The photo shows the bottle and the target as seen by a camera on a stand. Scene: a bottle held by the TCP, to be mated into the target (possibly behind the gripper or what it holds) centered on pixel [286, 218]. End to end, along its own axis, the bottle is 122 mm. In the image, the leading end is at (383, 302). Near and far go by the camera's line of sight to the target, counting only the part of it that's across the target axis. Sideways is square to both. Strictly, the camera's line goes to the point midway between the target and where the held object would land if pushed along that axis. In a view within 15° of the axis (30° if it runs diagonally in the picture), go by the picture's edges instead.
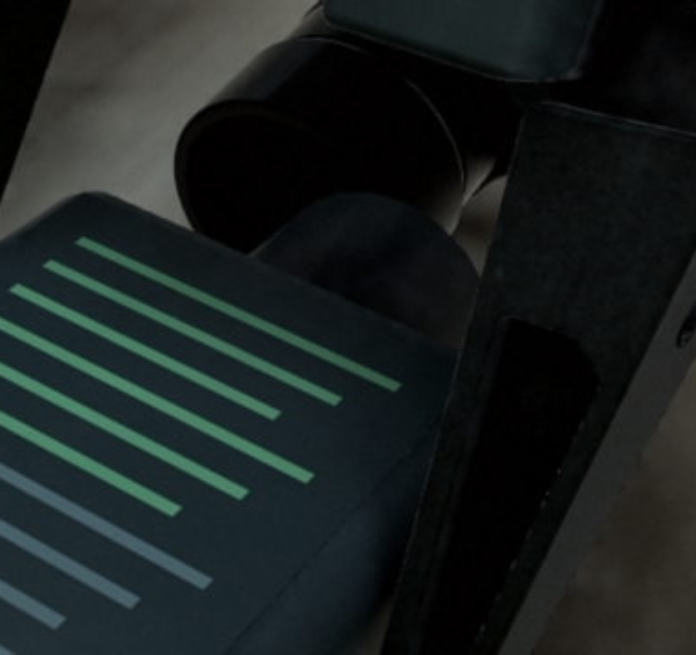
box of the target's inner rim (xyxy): [186, 115, 392, 315]
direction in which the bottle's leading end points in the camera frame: [0.56, -0.47, 0.68]
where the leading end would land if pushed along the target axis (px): (403, 277)
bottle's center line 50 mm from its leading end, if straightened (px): (157, 581)
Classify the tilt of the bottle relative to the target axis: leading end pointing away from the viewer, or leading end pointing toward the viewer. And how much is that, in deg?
away, 9°
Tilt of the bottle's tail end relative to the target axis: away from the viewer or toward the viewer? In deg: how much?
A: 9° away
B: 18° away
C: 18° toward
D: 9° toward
D
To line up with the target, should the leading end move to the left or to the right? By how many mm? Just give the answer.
left, 16 mm
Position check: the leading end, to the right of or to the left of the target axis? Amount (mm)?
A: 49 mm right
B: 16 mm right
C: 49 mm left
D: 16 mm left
B
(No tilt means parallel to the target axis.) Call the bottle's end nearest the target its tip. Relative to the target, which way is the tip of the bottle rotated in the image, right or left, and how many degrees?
Right, 6 degrees
